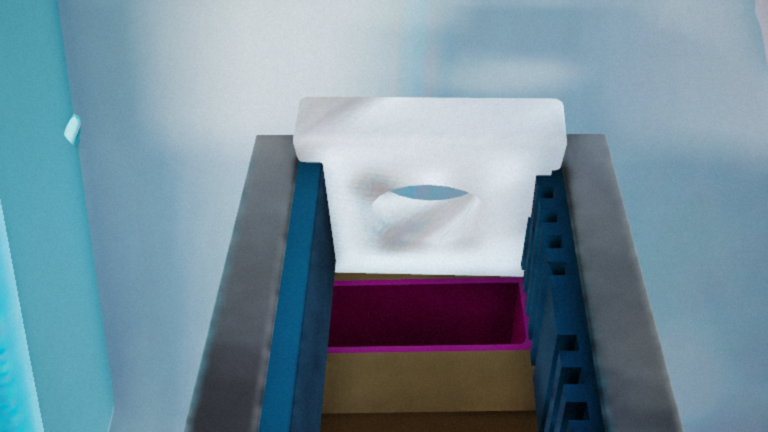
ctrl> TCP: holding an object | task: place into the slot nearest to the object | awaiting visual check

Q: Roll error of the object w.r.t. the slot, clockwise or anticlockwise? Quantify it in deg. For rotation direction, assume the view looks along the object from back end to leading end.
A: Clockwise, 3 degrees

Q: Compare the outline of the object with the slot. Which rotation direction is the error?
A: Clockwise

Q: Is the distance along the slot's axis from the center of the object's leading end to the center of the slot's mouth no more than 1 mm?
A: No

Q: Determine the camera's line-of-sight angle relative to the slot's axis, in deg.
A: 38 degrees

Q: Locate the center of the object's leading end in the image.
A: (429, 257)

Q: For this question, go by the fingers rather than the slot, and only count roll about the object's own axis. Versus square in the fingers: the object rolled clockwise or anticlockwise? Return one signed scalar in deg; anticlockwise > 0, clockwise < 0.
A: -2

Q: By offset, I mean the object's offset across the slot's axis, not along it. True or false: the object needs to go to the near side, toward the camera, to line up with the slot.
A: False

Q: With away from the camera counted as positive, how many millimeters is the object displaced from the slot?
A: -3.5 mm

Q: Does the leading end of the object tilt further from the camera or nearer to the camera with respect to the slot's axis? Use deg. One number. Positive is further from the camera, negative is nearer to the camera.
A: 6

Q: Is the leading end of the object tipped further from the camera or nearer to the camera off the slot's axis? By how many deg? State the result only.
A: Further, 6 degrees

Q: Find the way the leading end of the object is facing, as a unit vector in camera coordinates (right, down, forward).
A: [0.04, 0.62, 0.79]

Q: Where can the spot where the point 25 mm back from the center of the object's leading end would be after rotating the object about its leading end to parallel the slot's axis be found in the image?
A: (431, 126)

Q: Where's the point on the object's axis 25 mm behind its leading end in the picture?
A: (429, 142)

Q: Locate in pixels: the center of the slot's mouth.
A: (408, 314)

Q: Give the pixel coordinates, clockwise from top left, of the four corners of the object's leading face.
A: (330, 236), (530, 240), (532, 279), (326, 275)

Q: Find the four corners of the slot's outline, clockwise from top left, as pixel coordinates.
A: (297, 286), (518, 282), (527, 344), (292, 347)

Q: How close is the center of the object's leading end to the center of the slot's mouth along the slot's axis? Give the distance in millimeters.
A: 18.0 mm

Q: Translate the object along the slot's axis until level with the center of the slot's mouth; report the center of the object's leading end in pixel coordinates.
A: (428, 331)

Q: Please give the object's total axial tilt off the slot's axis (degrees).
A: 6 degrees
